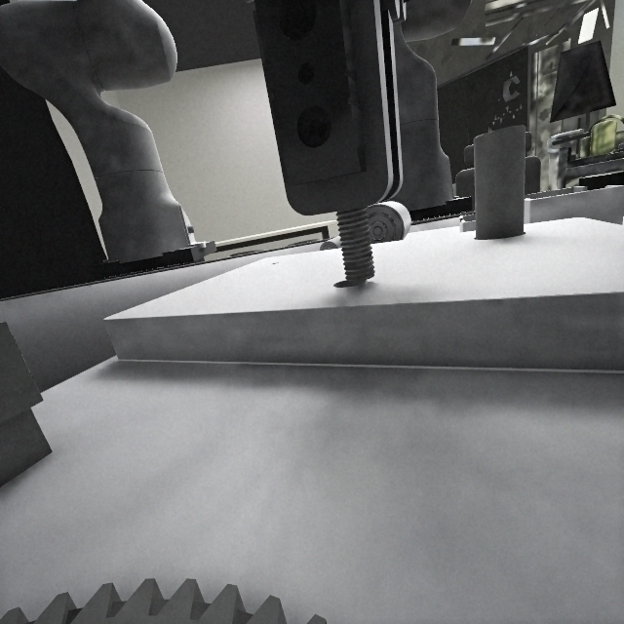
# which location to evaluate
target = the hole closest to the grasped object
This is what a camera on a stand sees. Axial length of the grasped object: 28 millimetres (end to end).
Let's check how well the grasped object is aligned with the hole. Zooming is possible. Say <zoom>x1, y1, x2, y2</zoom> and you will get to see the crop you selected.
<zoom>320, 190, 440, 310</zoom>
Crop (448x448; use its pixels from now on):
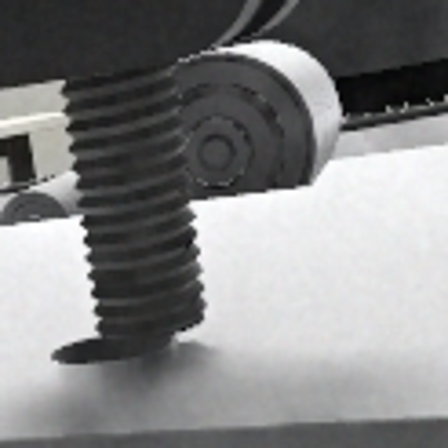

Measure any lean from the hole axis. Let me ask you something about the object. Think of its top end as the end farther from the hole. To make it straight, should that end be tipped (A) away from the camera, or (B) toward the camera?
A

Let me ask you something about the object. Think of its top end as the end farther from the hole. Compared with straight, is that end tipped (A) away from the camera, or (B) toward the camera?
B

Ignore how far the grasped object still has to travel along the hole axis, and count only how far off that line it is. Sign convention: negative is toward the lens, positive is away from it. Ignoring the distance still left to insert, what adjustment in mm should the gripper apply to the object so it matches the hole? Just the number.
3.2
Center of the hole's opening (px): (110, 346)
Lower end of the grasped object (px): (151, 324)
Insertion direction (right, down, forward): [0.17, 0.94, 0.29]
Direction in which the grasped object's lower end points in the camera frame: [0.18, 0.92, 0.36]
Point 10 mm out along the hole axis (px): (91, 210)
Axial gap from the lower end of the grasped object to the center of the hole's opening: 1.8 mm
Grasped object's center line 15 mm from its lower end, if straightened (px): (122, 105)
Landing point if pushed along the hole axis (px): (154, 349)
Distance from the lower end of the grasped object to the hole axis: 4.4 mm
